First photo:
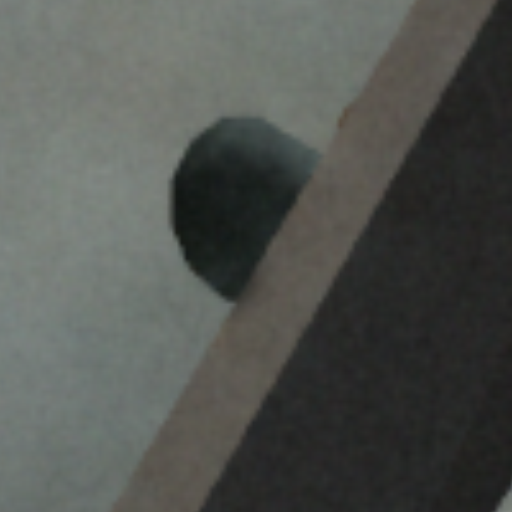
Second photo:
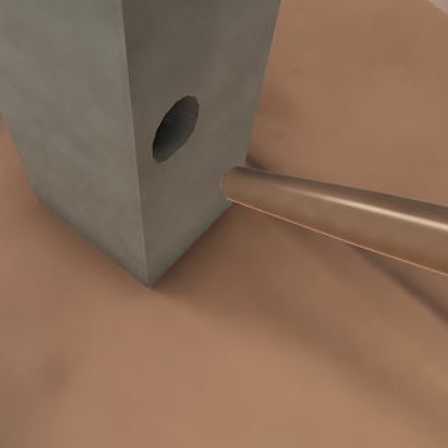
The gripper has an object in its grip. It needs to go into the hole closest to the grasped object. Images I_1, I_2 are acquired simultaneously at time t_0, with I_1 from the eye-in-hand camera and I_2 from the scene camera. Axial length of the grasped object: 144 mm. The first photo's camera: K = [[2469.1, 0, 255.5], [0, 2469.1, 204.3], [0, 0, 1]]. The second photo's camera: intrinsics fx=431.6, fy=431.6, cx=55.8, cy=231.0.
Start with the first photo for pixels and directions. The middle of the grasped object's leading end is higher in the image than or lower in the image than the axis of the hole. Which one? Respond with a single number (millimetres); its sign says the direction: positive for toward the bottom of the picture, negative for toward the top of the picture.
-1.6
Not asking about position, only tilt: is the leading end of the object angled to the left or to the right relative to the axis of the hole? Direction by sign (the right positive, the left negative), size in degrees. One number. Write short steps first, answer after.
Leading end at [375, 139]
10 mm back along its center line: [409, 132]
If it were straight, that would be at [440, 91]
The difference has a component of 28.1 px to the left
At about 15.86 px/mm, that's 28.1 / 15.86 = 1.8 mm
Its back end leans asin(1.8 / 10) = 10° that way, so its leading end points to the right
Answer: 10
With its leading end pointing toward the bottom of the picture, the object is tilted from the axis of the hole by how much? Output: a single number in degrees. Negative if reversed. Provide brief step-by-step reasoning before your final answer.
Leading end at [375, 139]
10 mm back along its center line: [409, 132]
If it were straight, that would be at [440, 91]
The difference has a component of 41.6 px toward the bottom of the picture
At about 16.3 px/mm, that's 41.6 / 16.3 = 2.6 mm
Its back end leans asin(2.6 / 10) = 15° that way, so its leading end points toward the top of the picture
Answer: -15
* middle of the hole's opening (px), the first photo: [259, 210]
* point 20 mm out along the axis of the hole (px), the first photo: [373, 123]
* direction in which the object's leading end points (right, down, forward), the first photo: [-0.15, 0.02, 0.99]
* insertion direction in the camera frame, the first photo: [-0.33, 0.26, 0.91]
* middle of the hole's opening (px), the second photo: [176, 129]
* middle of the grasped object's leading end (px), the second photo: [225, 180]
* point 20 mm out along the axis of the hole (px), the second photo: [278, 184]
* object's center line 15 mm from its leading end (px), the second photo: [317, 205]
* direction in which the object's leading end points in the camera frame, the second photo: [-0.60, -0.32, 0.73]
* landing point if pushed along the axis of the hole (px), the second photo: [167, 148]
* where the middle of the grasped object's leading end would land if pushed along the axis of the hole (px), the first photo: [305, 192]
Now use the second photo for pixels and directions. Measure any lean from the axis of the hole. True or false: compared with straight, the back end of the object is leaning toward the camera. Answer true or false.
true
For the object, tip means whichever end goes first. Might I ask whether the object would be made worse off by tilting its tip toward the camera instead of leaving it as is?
No
